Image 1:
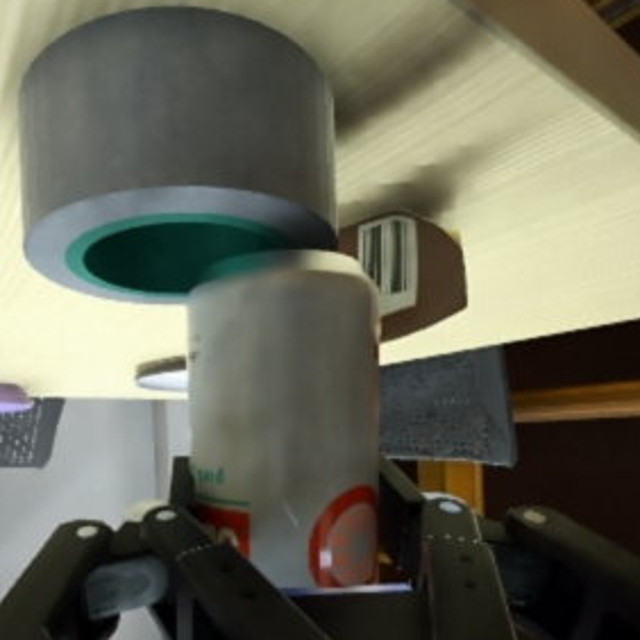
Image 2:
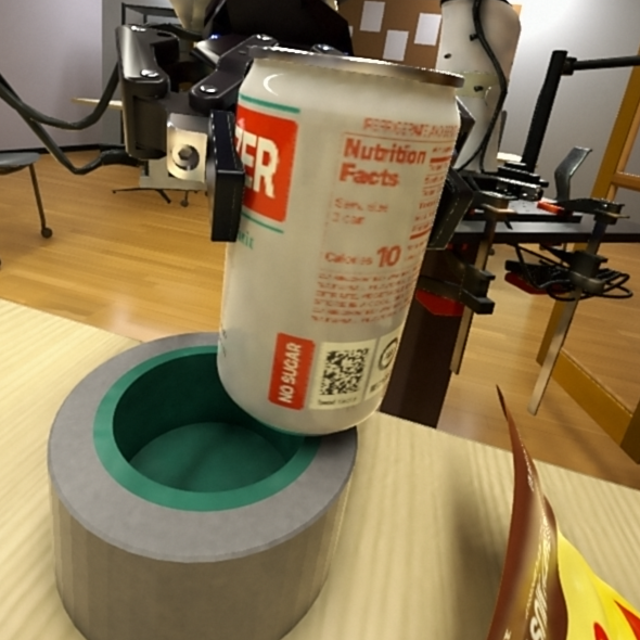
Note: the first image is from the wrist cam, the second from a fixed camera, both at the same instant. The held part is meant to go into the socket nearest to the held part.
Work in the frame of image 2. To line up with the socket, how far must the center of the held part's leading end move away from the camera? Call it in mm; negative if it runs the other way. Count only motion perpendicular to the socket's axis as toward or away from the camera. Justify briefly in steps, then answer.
Image 2: leading end at (298, 382), socket at (214, 407)
Image 1: leading end at (280, 271), socket at (183, 264)
Let g be the gap along the axis, d the offset away from image 2's camera, and s the offset to the right in image 2
s ≈ 27.0 mm
In image 2 it looks 8.8 mm out along the axis: 0.76 g + 0.65 d - 0.08 s = 8.8
In image 1 it looks 2.4 mm out along the axis: 0.94 g - 0.32 d + 0.08 s = 2.4
Solving: g = 4.3 mm, d = 11.8 mm
Answer: -11.8

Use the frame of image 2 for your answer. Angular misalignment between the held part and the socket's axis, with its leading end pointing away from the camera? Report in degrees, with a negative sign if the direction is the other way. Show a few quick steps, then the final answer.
Leading end at (298, 382)
50 mm back along its center line: (321, 254)
If it were straight, that would be at (320, 249)
The difference has a component of 4.4 px closer to the camera
At about 1.11 px/mm, that's 4.4 / 1.11 = 4.0 mm
Its back end leans asin(4.0 / 50) = 5° that way, so its leading end points farther from the camera
Answer: 5
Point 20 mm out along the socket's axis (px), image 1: (186, 329)
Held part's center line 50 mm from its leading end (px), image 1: (281, 435)
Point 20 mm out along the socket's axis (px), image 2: (219, 354)
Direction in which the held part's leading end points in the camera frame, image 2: [-0.13, 0.92, 0.37]
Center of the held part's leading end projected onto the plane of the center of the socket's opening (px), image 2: (297, 392)
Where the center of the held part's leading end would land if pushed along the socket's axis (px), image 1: (279, 257)

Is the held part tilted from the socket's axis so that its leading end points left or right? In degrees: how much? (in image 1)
Right, 1 degree

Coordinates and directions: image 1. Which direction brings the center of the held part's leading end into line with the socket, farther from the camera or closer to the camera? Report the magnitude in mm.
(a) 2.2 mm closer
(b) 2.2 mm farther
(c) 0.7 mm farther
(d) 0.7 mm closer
b

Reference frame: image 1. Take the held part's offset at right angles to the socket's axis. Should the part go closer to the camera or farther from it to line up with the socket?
Farther
